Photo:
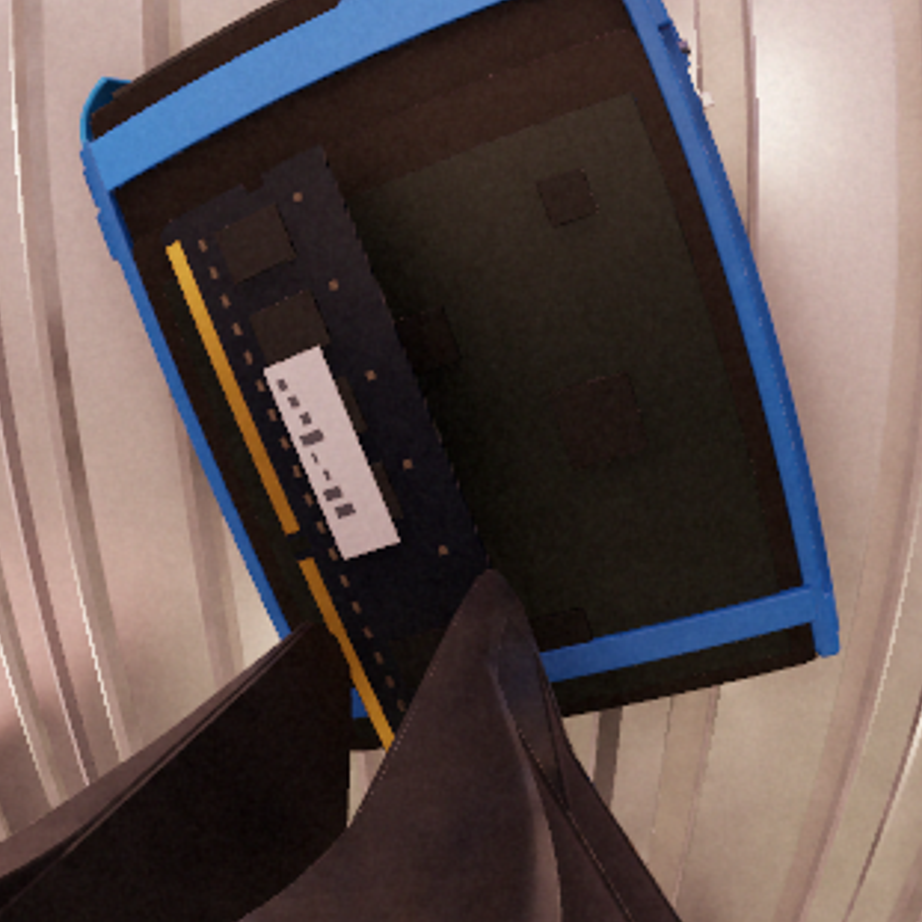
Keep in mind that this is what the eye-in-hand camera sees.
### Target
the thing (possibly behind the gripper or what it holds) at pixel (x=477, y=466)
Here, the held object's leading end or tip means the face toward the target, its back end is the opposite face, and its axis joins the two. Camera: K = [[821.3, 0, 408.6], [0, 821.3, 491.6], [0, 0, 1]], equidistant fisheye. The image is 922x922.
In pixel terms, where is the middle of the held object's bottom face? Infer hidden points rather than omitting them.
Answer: (400, 573)
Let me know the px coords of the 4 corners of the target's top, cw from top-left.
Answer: (136, 295), (665, 77), (822, 648), (335, 746)
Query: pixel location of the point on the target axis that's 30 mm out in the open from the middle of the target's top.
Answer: (438, 530)
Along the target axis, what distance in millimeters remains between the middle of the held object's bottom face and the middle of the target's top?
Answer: 19.2 mm
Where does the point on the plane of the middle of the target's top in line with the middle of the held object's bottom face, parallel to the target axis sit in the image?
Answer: (428, 529)
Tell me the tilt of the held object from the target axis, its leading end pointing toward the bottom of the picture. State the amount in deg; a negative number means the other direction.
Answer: 3
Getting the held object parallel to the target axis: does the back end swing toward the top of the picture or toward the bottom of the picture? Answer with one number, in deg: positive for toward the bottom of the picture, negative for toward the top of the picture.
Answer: 3
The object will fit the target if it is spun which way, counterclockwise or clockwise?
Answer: clockwise
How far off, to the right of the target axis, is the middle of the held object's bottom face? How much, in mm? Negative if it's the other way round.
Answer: -8.6
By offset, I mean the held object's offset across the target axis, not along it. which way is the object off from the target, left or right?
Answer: left
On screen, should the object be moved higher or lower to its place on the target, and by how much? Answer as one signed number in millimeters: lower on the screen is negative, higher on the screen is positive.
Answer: +12.9 mm
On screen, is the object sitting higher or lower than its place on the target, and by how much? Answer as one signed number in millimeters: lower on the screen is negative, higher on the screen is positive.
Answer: -12.9 mm
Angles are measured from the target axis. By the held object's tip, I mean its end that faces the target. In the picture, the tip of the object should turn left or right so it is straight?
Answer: right
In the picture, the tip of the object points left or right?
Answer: left
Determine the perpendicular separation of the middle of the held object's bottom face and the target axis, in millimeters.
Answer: 15.5
